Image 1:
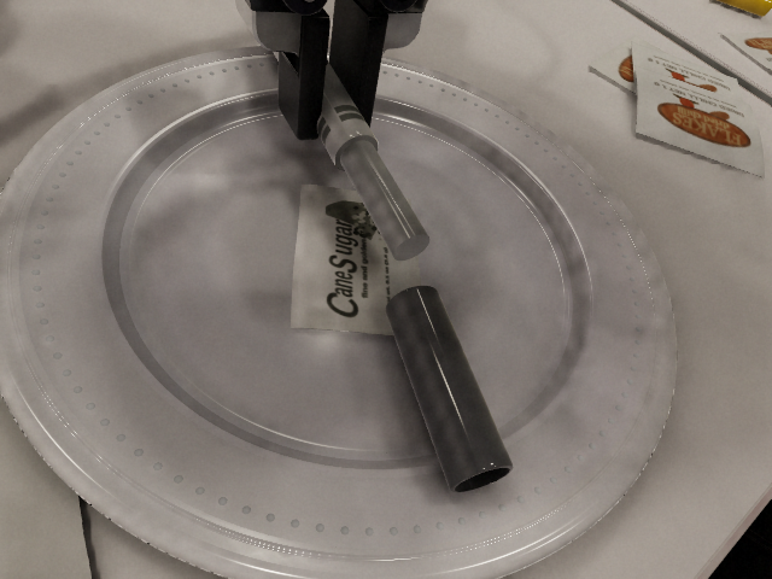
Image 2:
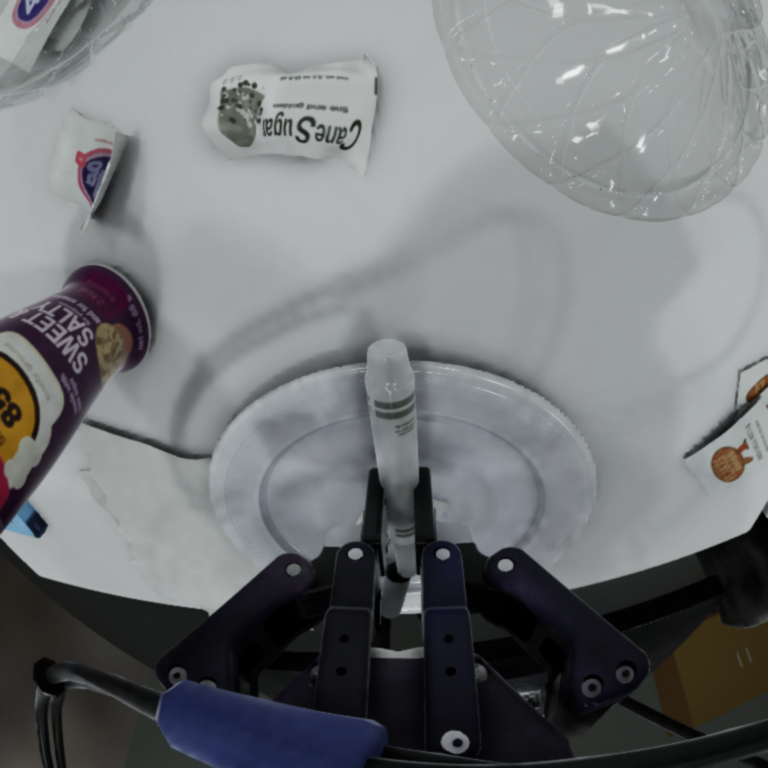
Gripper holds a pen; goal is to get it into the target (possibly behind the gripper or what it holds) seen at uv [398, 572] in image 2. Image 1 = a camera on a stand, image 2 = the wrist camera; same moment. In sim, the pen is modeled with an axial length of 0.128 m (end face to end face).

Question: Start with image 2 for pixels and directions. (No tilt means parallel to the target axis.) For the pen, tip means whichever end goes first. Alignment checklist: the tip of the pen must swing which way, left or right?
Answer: left
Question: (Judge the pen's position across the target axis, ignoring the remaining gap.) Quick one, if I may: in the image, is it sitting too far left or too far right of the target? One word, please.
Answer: right
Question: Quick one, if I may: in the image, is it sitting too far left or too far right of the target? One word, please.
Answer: right
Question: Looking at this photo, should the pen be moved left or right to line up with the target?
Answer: It should be moved left.
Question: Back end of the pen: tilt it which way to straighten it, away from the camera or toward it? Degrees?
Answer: Away from the camera, 8°
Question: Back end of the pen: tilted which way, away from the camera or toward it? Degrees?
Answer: Toward the camera, 8°
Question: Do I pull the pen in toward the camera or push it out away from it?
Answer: Push it out away from the camera, 5 mm.
